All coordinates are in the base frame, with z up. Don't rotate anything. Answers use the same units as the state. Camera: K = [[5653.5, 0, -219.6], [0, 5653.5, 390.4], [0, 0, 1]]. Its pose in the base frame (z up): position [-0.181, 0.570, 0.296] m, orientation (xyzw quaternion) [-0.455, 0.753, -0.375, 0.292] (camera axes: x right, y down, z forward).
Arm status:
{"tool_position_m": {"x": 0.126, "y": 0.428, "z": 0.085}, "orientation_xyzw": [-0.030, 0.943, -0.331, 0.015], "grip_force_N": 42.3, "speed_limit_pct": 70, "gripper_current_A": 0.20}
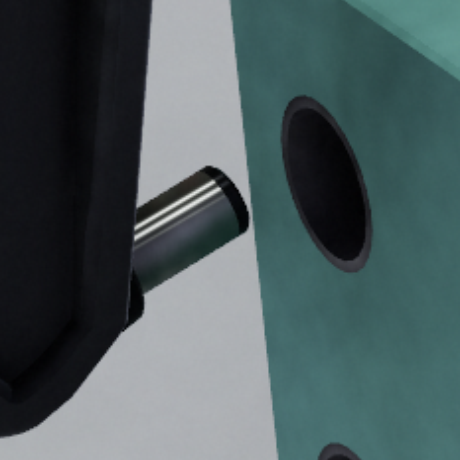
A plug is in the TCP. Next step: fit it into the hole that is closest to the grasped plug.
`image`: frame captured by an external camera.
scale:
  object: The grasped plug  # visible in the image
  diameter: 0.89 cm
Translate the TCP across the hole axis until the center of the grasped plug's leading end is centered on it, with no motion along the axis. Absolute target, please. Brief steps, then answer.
Now at {"x": 0.126, "y": 0.428, "z": 0.085}
Move by {"x": -0.004, "y": 0.000, "z": 0.001}
x: 0.126 - 0.004 = 0.122
y: 0.428 + 0.000 = 0.428
z: 0.085 + 0.001 = 0.086
Final answer: {"x": 0.122, "y": 0.428, "z": 0.086}
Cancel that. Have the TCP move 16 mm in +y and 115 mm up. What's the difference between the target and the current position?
{"x": 0.000, "y": 0.016, "z": 0.115}
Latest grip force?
42.3 N
